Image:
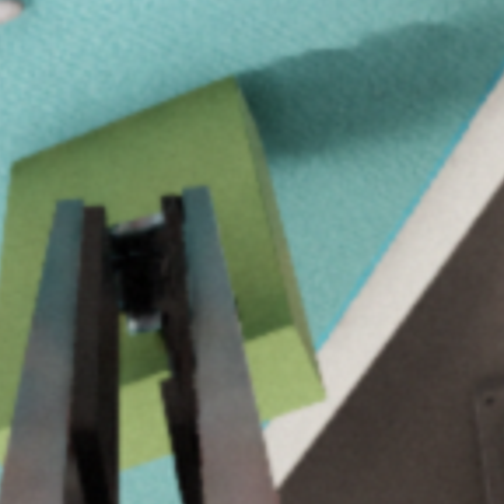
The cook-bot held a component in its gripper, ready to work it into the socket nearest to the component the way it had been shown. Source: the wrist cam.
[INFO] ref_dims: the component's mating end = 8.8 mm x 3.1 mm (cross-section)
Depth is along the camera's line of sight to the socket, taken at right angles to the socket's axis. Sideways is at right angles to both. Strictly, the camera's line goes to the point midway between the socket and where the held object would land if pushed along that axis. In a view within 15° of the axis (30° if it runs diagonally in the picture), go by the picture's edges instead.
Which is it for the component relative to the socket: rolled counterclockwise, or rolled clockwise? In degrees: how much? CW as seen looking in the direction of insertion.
Counterclockwise, 4 deg
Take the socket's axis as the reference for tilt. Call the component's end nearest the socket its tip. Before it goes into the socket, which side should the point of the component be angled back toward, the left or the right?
It should be angled back toward the right.
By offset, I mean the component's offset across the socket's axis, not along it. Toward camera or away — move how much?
2.1 mm away from the camera.
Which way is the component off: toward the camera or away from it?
Toward the camera, 2.1 mm.
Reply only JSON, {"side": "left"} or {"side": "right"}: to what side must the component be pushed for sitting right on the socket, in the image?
{"side": "right"}
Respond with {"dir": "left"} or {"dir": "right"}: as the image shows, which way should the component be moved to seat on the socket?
{"dir": "right"}
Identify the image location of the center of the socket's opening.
(196, 326)
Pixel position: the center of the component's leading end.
(154, 326)
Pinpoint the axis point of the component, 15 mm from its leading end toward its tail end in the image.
(130, 245)
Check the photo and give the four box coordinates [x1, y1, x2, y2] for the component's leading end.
[127, 313, 179, 336]
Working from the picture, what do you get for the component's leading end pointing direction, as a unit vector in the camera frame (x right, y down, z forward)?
[0.19, 0.81, 0.56]
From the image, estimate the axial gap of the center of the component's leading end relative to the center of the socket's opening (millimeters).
5.4 mm
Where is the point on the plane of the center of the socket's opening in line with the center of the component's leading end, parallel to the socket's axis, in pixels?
(168, 351)
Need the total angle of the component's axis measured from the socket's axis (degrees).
10 deg
